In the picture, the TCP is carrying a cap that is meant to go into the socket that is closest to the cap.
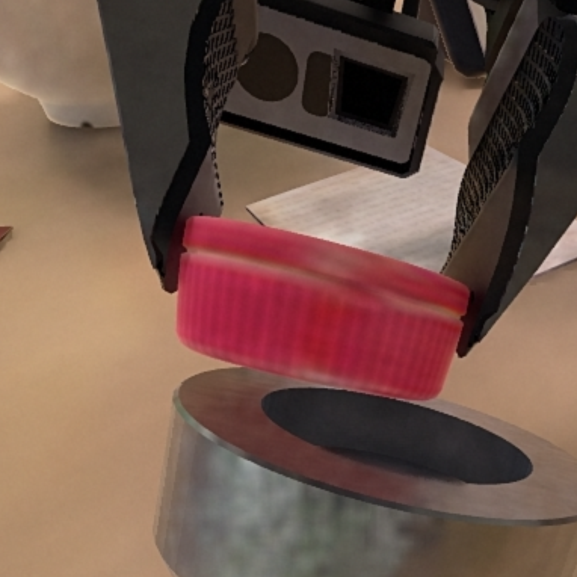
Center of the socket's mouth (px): (401, 430)
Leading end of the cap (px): (311, 373)
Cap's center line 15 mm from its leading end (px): (331, 274)
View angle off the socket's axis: 76°
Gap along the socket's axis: 4.8 mm
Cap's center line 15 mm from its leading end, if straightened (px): (332, 274)
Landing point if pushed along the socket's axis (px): (305, 403)
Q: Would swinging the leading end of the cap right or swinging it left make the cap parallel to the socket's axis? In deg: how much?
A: Left, 1°
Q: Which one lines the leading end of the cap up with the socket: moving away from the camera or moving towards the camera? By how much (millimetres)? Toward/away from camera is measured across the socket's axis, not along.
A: Towards, 2.8 mm
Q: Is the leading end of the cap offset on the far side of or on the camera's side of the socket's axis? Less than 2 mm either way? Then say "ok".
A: Far side
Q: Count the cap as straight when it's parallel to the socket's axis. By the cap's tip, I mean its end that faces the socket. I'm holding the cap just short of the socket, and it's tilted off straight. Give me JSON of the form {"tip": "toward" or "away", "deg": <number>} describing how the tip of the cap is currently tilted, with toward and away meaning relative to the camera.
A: {"tip": "toward", "deg": 8}
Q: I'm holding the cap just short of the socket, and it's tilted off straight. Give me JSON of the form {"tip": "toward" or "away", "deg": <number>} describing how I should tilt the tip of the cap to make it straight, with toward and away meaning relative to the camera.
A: {"tip": "away", "deg": 8}
